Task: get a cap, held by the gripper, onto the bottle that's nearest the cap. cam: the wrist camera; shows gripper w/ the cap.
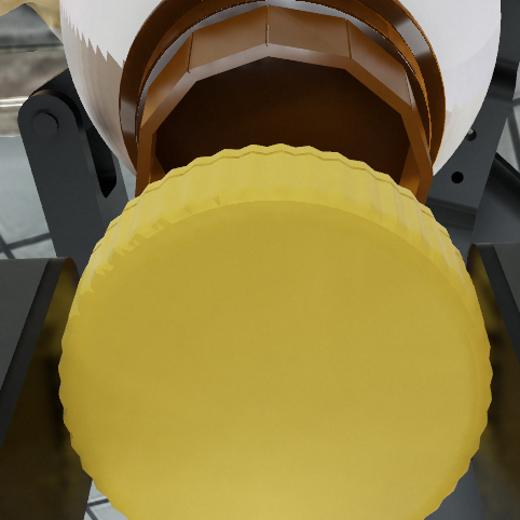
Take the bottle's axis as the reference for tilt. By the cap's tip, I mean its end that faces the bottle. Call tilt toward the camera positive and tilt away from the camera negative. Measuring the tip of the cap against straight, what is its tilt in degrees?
-16°

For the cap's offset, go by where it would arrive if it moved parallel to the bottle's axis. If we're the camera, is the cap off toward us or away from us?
away from us

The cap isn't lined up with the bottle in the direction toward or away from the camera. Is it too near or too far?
Too far
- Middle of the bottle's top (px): (284, 186)
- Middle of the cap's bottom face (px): (279, 340)
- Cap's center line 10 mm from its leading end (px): (278, 386)
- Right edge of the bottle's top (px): (432, 188)
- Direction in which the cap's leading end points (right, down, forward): [-0.06, -0.45, 0.89]
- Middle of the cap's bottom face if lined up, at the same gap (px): (284, 315)
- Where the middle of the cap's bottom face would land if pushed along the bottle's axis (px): (279, 210)
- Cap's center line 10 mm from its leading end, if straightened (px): (278, 410)
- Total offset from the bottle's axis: 3.3 mm
